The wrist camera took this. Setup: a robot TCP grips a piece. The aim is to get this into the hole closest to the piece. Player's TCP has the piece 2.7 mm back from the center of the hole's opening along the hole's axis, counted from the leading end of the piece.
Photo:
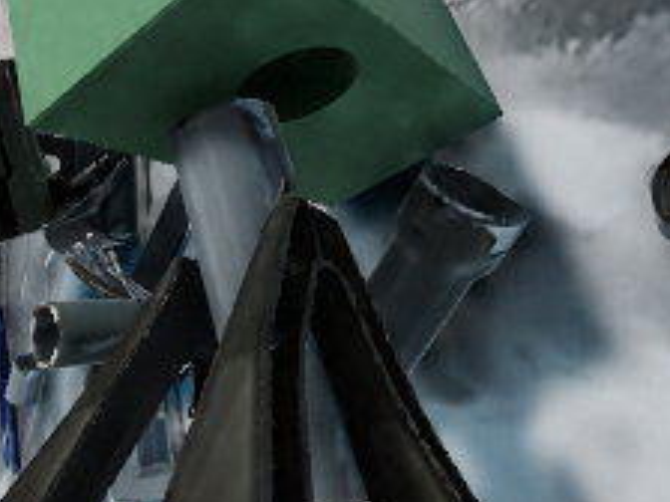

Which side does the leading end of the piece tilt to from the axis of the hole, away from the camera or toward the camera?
Toward

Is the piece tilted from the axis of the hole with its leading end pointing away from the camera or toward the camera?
Toward
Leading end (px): [220, 121]
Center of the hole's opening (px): [296, 88]
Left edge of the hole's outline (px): [234, 109]
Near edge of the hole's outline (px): [288, 52]
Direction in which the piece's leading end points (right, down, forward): [-0.25, -0.91, 0.33]
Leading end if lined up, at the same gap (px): [300, 98]
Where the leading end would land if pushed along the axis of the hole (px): [217, 110]
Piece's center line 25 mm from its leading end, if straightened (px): [254, 235]
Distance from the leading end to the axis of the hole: 16.6 mm
